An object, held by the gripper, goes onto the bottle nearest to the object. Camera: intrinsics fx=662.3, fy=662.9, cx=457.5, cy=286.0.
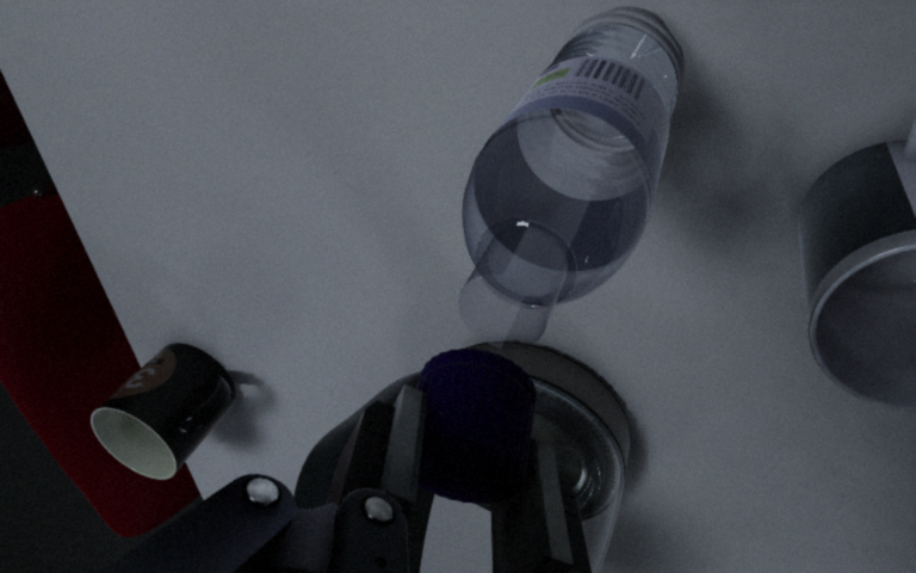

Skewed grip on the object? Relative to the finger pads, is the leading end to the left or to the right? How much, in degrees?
0°
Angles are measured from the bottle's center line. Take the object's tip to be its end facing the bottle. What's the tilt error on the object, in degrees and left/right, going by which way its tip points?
10° left
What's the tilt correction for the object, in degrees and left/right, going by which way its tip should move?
10° right
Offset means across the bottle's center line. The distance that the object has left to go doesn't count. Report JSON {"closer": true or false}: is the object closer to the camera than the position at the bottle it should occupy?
{"closer": false}
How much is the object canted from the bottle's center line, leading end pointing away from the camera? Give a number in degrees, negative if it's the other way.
-6
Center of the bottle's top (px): [524, 266]
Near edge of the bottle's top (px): [543, 225]
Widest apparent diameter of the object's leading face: 118 px
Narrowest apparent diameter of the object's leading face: 69 px
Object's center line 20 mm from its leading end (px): [463, 454]
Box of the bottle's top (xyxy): [474, 220, 576, 309]
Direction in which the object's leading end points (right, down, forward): [0.20, -0.70, 0.69]
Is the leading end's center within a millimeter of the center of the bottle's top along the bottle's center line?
No
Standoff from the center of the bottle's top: 43 mm
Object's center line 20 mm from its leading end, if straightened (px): [451, 443]
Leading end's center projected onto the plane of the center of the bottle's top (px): [523, 290]
